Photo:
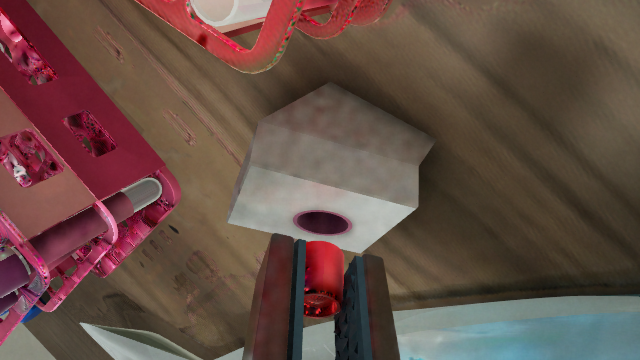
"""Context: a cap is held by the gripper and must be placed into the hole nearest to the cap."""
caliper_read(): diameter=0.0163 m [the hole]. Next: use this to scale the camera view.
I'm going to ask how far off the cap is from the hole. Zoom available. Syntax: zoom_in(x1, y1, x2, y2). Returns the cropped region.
zoom_in(210, 160, 400, 350)
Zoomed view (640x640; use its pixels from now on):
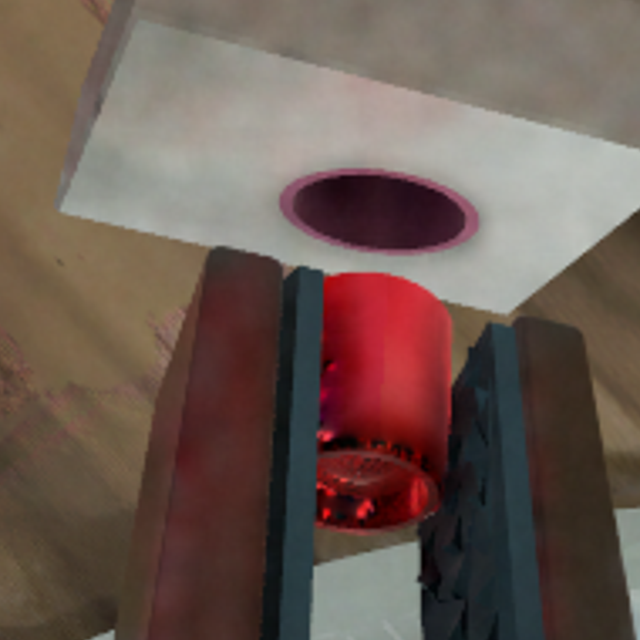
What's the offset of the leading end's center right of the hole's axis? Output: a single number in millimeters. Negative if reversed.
+0.1
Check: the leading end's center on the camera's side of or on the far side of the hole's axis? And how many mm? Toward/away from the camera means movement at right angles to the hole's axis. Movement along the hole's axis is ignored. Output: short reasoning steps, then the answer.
Leading end at [367, 321], hole at [378, 214]
Gap along the axis ≈ 13.4 mm
Pushed straight in, it lands at [383, 180]
Its miss has a component of 34.3 px towards the camera
Scale that way ≈ 4.65 px/mm
Offset = 34.3 / 4.65 = 7.4 mm
So: camera's side, 7.4 mm
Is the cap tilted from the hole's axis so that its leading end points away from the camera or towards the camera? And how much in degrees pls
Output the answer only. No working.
away, 15°
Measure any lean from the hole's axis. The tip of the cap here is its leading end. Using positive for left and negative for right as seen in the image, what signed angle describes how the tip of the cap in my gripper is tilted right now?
3°
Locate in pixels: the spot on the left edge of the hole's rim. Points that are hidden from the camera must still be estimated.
[291, 203]
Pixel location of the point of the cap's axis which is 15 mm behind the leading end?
[357, 478]
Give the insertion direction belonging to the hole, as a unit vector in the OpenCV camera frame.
[0.11, -0.86, 0.50]
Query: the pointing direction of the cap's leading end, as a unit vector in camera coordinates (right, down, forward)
[0.05, -0.71, 0.70]
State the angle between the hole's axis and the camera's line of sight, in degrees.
66°
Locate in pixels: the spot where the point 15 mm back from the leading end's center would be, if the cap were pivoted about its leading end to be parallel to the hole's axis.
[346, 496]
